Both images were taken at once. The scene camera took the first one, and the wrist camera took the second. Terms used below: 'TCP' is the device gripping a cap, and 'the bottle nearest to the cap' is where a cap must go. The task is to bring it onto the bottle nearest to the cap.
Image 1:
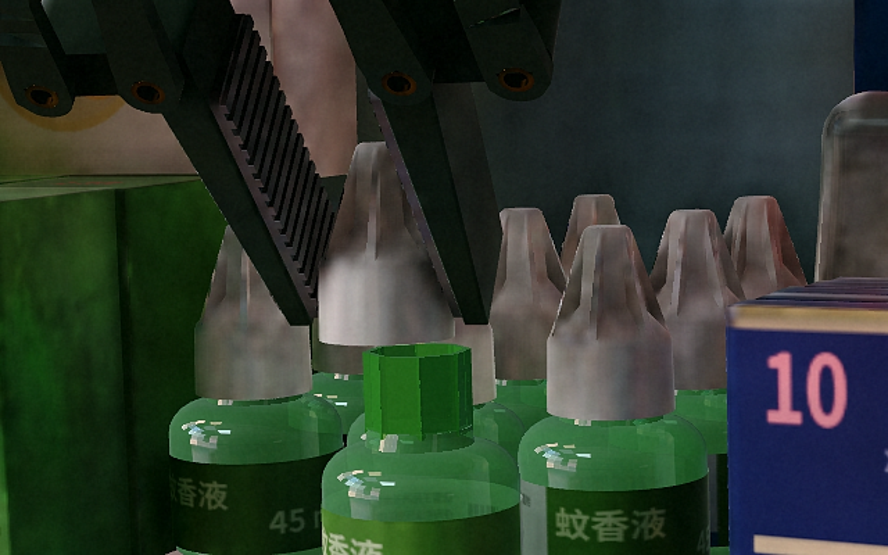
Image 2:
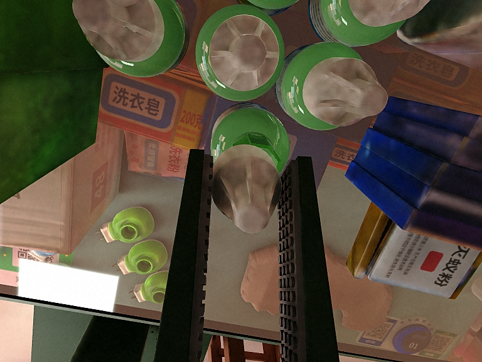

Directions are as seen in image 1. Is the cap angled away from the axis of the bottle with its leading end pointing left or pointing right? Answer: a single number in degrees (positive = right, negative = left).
0
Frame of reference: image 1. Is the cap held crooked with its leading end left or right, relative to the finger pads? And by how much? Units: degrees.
0 degrees
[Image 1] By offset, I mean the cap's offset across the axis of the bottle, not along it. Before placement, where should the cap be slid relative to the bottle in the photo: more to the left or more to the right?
It should be slid more to the right.
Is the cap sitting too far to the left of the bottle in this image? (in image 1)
Yes
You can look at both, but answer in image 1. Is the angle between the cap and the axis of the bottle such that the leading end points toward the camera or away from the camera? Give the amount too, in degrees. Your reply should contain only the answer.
2 degrees toward
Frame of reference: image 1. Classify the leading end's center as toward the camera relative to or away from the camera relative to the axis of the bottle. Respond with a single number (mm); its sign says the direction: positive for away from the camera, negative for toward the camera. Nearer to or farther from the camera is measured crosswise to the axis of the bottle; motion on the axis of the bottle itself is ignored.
-1.7
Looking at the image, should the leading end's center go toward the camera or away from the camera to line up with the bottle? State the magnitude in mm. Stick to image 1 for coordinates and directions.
1.7 mm away
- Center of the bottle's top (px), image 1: (416, 350)
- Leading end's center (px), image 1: (387, 339)
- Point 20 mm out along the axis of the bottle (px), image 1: (413, 250)
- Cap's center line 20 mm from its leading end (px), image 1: (383, 238)
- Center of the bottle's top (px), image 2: (256, 167)
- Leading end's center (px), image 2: (243, 176)
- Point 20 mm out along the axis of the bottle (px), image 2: (262, 185)
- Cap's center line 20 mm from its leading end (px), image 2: (247, 194)
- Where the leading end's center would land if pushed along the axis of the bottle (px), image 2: (243, 173)
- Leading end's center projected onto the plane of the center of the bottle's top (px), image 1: (387, 352)
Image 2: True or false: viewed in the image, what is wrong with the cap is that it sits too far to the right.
False
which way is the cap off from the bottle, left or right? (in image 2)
left
